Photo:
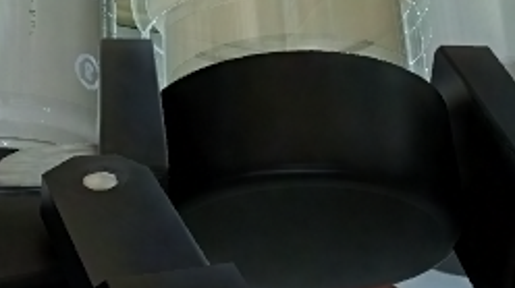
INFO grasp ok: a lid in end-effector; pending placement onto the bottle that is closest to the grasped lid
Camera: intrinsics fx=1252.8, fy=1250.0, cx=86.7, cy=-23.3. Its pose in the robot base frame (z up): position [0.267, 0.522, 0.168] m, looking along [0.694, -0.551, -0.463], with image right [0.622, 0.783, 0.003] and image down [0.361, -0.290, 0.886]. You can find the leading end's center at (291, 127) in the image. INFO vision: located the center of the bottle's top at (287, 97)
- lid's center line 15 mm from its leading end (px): (299, 232)
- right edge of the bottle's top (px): (430, 87)
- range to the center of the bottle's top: 17.2 cm
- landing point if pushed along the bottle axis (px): (288, 97)
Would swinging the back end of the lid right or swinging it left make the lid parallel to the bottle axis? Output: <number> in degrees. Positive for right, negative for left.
0
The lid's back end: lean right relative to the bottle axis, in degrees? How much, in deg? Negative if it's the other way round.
0
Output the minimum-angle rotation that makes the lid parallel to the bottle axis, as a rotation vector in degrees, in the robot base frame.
[3, 7, 0]
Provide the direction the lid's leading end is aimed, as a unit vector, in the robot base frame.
[0.11, -0.05, -0.99]
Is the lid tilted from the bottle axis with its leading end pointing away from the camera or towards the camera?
away
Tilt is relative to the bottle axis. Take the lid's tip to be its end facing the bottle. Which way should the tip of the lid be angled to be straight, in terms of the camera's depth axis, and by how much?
Toward the camera, 7°
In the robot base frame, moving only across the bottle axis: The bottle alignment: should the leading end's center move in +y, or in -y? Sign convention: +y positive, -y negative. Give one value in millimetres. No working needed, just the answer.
-0.1
